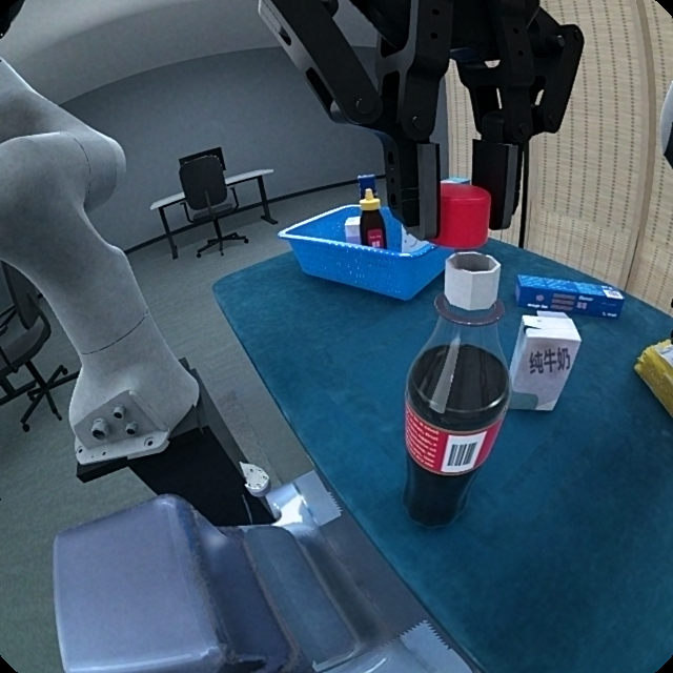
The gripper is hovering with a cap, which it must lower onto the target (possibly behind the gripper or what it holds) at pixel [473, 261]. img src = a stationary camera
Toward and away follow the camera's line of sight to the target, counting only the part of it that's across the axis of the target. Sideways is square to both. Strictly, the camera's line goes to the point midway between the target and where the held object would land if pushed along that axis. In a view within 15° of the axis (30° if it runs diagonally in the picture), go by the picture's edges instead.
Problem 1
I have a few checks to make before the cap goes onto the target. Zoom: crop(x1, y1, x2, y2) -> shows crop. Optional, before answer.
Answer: crop(390, 130, 540, 280)
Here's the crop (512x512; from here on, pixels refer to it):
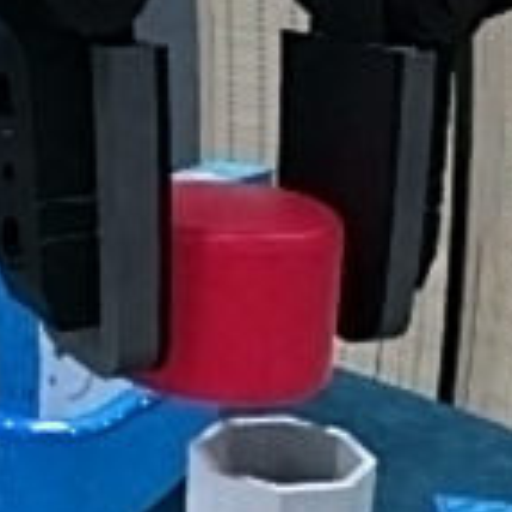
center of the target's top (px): (282, 451)
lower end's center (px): (215, 356)
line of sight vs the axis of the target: 67 degrees
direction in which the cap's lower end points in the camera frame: [0.12, 0.77, 0.63]
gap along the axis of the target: 11.6 mm
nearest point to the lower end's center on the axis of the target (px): (287, 366)
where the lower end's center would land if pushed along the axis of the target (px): (213, 440)
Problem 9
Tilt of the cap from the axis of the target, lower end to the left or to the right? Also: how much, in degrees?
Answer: left, 2 degrees
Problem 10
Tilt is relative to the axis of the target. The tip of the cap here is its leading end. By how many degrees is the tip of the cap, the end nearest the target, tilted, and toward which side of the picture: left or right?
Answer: 2° to the left
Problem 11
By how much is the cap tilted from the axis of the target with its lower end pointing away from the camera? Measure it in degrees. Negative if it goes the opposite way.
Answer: 3
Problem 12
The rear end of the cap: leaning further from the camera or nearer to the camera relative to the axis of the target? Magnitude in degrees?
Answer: nearer, 3 degrees
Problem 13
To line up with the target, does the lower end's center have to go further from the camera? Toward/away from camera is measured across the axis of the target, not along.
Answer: no
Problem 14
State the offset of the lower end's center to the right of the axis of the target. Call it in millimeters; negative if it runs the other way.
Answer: -9.3
